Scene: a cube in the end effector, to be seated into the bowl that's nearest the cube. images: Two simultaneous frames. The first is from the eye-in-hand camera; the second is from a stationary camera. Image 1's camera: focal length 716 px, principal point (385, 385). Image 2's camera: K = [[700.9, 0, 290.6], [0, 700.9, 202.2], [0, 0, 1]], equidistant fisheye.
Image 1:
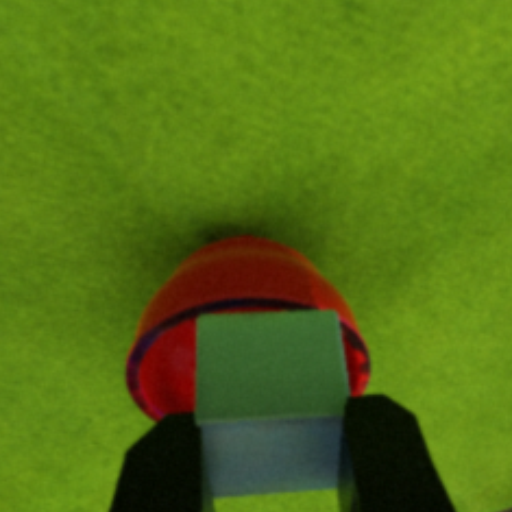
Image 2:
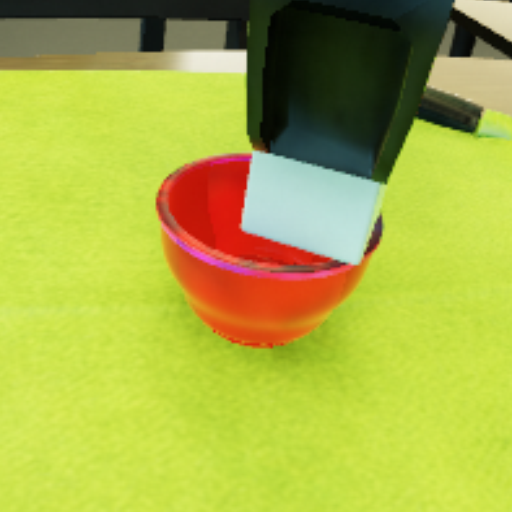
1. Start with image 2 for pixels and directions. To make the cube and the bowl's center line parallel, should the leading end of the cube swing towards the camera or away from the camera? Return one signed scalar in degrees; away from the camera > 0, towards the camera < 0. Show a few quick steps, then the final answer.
If it were straight, the cube would be seen about 59° from end-on
It's seen about 59° from end-on
Its rear end leans 59 - 59 = 0°
Answer: 0
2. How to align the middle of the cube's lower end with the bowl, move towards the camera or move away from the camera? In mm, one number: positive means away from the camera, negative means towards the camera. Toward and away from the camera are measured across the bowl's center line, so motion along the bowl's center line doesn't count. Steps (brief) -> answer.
Image 2: leading end at (314, 220), bowl at (271, 203)
Image 1: leading end at (269, 353), bowl at (252, 382)
Let g be the gap along the axis, d the offset away from image 2's camera, and s the offset to the right in image 2
s ≈ 9.1 mm
In image 2 it looks -2.0 mm out along the axis: 0.87 g + 0.5 d - 0.02 s = -2.0
In image 1 it looks 3.4 mm across the axis (right is positive): -0.98 d - 0.21 s = 3.4
Solving: g = 1.0 mm, d = -5.4 mm
Answer: 5.4
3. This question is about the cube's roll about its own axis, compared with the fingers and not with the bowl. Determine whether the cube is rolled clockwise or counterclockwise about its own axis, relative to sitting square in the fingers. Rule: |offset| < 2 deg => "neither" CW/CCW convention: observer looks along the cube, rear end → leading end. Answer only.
neither
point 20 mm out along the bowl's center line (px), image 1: (256, 470)
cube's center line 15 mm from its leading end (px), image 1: (274, 418)
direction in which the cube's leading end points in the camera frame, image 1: [-0.15, -0.78, 0.60]
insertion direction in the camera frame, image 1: [-0.15, -0.80, 0.58]
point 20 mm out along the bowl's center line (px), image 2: (284, 114)
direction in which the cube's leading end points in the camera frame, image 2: [-0.17, 0.85, 0.50]
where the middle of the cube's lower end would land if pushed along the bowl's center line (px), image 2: (313, 224)
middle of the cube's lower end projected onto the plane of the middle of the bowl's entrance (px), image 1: (269, 348)
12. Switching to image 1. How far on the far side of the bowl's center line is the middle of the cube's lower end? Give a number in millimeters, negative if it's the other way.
-10.0
